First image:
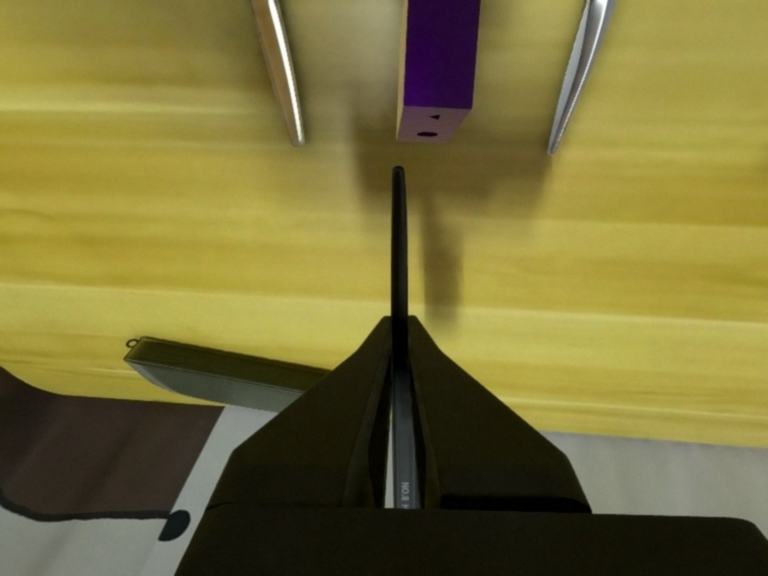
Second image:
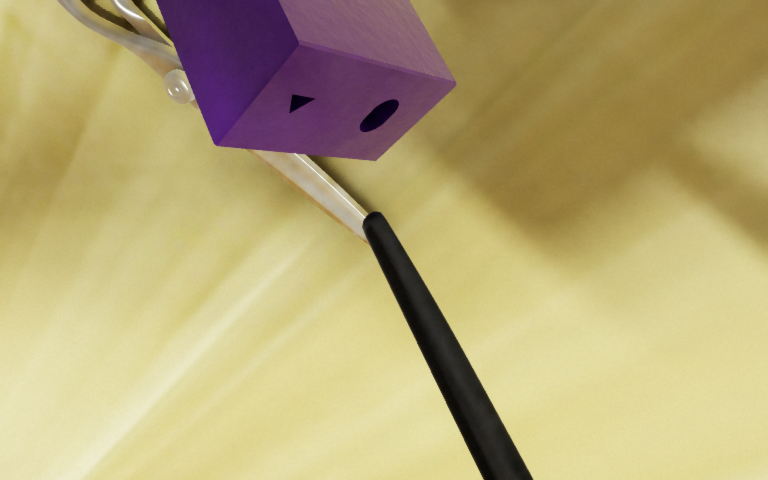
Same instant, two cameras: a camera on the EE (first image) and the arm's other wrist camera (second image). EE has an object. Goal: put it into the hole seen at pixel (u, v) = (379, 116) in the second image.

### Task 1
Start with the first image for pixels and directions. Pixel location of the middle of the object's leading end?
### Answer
[398, 165]
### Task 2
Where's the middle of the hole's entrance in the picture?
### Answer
[427, 134]
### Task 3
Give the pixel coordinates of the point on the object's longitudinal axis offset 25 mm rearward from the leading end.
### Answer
[399, 236]
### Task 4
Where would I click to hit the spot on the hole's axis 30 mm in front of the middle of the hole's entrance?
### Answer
[422, 220]
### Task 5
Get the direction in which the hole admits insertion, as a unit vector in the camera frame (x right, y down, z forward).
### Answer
[0.04, -0.99, -0.16]
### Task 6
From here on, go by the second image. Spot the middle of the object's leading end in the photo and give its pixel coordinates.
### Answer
[369, 215]
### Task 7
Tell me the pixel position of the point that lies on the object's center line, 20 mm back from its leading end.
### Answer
[430, 330]
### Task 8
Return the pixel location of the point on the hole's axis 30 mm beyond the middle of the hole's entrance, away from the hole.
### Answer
[470, 294]
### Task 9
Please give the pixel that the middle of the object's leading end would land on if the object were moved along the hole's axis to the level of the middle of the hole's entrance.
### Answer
[340, 155]
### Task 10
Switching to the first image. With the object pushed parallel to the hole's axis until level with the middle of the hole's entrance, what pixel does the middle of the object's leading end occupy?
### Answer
[399, 133]
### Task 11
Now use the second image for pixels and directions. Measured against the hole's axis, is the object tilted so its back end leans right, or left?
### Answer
Right
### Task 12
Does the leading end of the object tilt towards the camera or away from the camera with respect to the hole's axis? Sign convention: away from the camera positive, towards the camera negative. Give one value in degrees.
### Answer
2.6
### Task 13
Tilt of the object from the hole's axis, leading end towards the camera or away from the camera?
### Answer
Away
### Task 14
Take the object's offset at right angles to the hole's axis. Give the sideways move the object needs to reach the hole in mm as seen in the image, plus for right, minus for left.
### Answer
+7.9 mm
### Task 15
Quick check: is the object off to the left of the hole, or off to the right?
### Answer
It's off to the left.
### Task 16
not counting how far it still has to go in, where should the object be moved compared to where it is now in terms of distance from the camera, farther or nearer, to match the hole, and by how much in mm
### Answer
nearer, 5.8 mm
